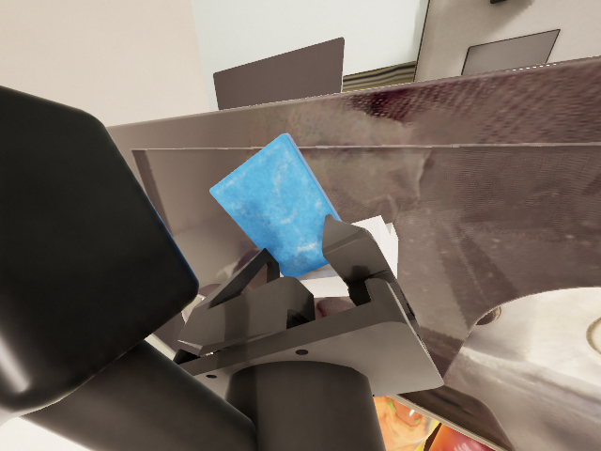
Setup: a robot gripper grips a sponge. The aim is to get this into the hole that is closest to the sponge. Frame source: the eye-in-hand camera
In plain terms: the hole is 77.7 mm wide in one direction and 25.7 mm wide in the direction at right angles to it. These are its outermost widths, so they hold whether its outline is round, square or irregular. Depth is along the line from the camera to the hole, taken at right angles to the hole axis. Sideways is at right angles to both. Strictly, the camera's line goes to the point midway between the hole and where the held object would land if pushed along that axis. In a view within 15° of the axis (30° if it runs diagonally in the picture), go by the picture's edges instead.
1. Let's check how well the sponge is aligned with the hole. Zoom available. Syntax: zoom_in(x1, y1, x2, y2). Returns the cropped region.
zoom_in(190, 110, 420, 340)
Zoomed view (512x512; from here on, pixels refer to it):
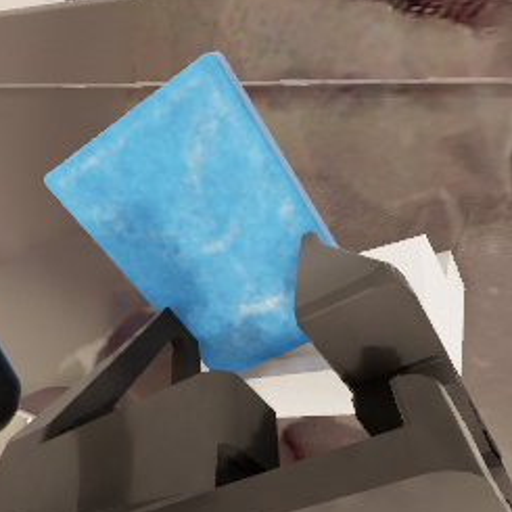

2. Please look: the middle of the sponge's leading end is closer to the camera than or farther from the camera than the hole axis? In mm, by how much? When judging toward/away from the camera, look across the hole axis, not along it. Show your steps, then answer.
Leading end at (290, 336), hole at (288, 335)
Gap along the axis ≈ 0.8 mm
Pushed straight in, it lands at (291, 337)
Its miss has a component of 3.4 px closer to the camera
Scale that way ≈ 1.45 px/mm
Offset = 3.4 / 1.45 = 2.3 mm
Answer: 2.3 mm closer

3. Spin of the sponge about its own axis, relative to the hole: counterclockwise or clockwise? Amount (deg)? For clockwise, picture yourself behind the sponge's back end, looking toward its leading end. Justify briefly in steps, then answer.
Across its leading end, its midline runs from (222, 366) to (368, 302)
Matched to the hole, that would run from (228, 349) to (369, 320)
So it's rolled about 18° counterclockwise
Answer: 18° counterclockwise

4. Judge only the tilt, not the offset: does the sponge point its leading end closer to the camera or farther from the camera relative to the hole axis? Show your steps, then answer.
Leading end at (290, 336)
50 mm back along its center line: (225, 248)
If it were straight, that would be at (223, 253)
The difference has a component of 3.9 px farther from the camera
At about 1.01 px/mm, that's 3.9 / 1.01 = 3.9 mm
Its back end leans asin(3.9 / 50) = 4° that way, so its leading end points closer to the camera
Answer: closer
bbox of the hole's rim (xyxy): [213, 296, 375, 369]
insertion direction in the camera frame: [0.55, 0.72, 0.43]
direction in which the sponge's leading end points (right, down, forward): [0.54, 0.76, 0.36]
